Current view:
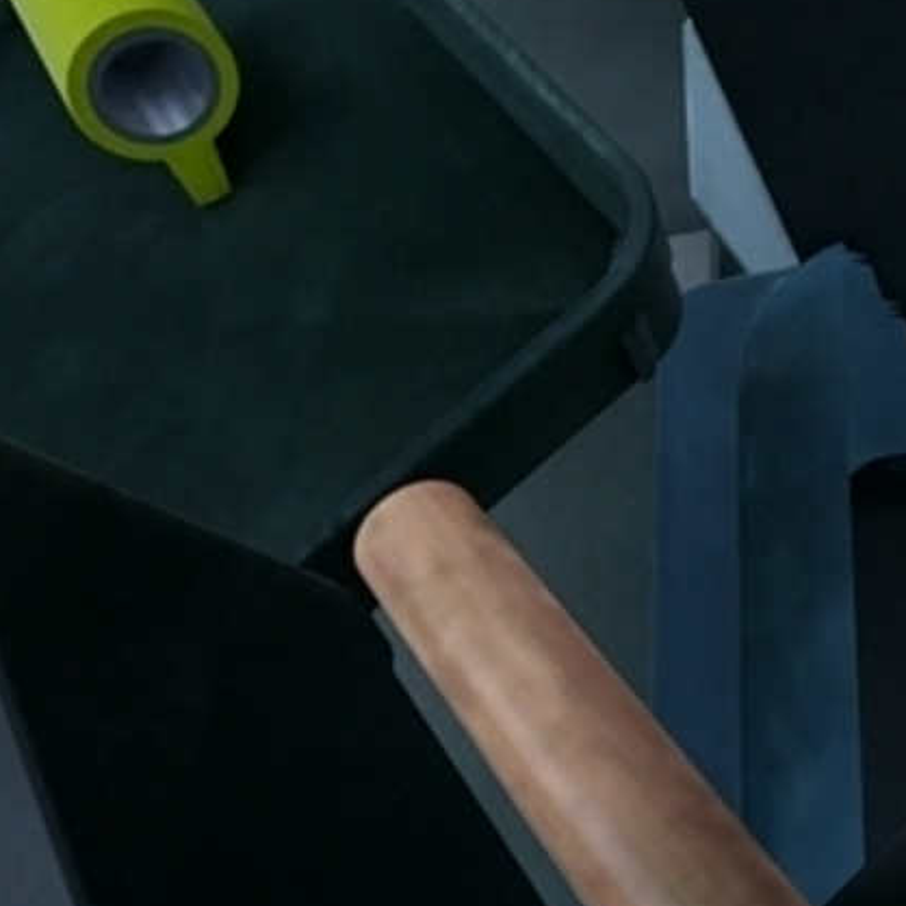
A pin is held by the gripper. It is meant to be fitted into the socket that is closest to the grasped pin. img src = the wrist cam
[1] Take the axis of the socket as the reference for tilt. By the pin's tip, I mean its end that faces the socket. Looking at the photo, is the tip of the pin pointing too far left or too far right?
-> It's pointing too far left.
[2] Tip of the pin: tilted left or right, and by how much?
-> Left by 4°
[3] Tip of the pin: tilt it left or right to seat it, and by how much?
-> Right by 4°
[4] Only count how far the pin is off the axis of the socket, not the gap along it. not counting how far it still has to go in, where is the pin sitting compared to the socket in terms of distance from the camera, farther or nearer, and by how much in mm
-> farther, 1.6 mm
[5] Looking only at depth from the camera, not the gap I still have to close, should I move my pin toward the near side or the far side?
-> Toward the near side.
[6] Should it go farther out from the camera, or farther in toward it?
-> Farther in toward the camera, 1.6 mm.
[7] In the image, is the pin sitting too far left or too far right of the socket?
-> Left
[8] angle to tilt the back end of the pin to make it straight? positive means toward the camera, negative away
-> -7°
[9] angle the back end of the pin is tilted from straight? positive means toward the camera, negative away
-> +7°
